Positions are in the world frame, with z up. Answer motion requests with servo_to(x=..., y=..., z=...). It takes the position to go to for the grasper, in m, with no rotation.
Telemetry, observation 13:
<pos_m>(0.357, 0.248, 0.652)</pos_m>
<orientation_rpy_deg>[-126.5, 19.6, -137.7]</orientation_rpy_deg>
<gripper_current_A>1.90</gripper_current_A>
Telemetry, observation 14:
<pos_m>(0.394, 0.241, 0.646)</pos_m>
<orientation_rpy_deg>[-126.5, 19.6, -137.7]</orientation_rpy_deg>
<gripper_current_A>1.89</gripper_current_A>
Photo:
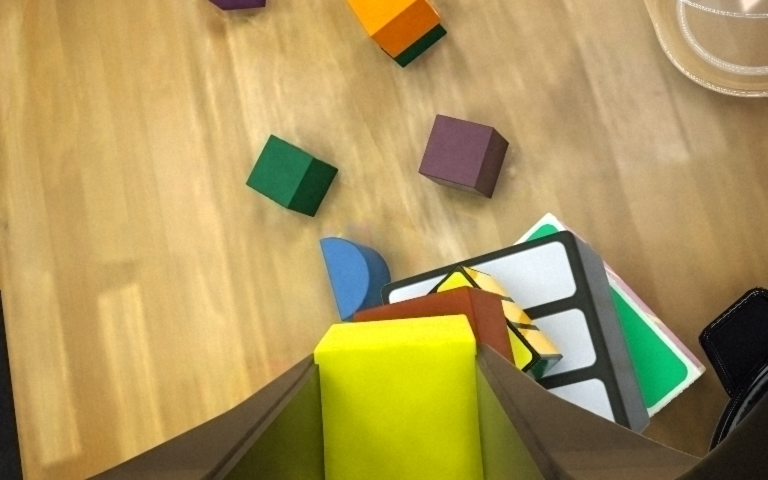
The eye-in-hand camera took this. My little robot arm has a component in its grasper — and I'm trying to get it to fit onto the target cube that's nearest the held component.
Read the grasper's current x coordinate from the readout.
0.394
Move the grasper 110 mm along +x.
servo_to(x=0.504, y=0.241, z=0.646)
